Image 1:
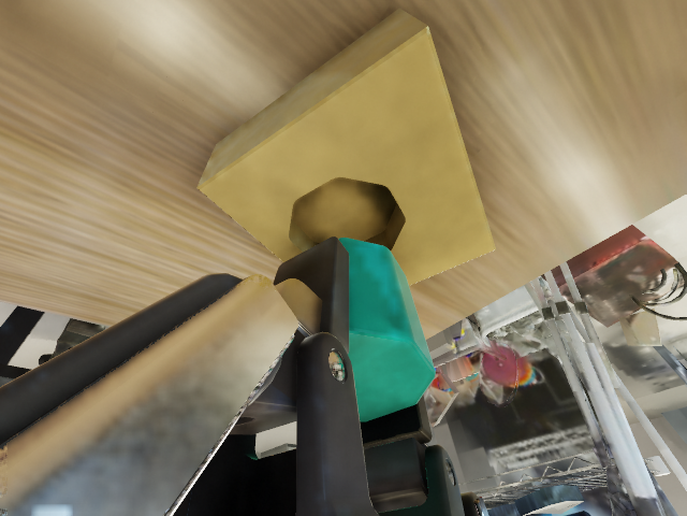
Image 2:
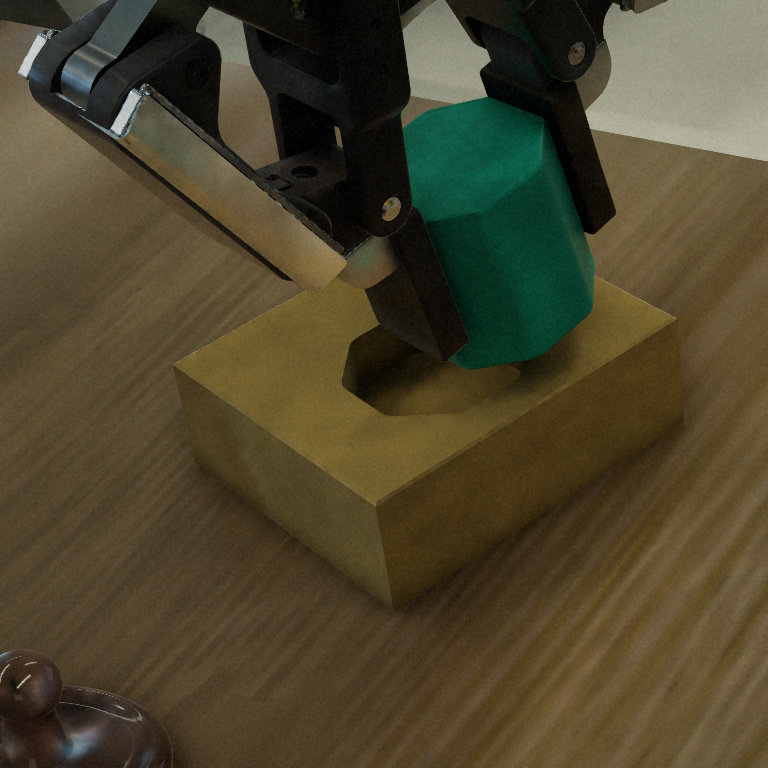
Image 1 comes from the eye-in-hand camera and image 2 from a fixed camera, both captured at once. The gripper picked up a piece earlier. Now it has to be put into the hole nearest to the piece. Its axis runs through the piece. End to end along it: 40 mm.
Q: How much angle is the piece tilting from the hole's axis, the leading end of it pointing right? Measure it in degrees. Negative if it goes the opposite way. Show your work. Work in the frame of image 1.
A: Leading end at (351, 283)
30 mm back along its center line: (354, 352)
If it were straight, that would be at (362, 362)
The difference has a component of 6.1 px left
At about 3.48 px/mm, that's 6.1 / 3.48 = 1.8 mm
Its tail end leans asin(1.8 / 30) = 3° that way, so its leading end points right
=> 3
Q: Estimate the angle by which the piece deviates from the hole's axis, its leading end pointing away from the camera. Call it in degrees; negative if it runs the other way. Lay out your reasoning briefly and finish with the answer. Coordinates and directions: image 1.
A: If it were straight, the piece would be seen about 51° from end-on
It's seen about 40° from end-on
Its tail end leans 51 - 40 = 11° toward the camera, so its leading end points away from the camera
=> 11
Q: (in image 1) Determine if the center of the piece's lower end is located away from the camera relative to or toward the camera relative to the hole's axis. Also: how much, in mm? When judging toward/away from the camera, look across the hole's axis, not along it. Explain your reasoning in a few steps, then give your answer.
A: Image 1: leading end at (351, 283), hole at (347, 229)
Image 2: leading end at (508, 303), hole at (433, 358)
Let g be the gap along the axis, d the offset away from image 1's camera, and s the offset to the right in image 1
s ≈ -1.4 mm
In image 1 it looks 19.6 mm out along the axis: 0.66 g + 0.76 d + 0.01 s = 19.6
In image 2 it looks 17.2 mm across the axis (right is positive): 0.98 d - 0.19 s = 17.2
Solving: g = 9.8 mm, d = 17.3 mm
=> Away, 17.3 mm
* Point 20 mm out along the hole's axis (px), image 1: (353, 272)
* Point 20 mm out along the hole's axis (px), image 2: (422, 281)
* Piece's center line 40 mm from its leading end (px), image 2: (453, 157)
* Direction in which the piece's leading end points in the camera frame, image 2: [0.31, 0.70, 0.65]
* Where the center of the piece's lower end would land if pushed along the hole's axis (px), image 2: (513, 342)
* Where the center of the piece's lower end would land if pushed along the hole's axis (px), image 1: (348, 263)
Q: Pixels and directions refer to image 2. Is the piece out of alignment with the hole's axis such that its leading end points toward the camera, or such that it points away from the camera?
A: Away
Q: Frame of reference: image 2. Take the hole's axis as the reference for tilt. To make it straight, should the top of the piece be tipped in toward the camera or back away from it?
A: It should be tipped 6 degrees back away from the camera.
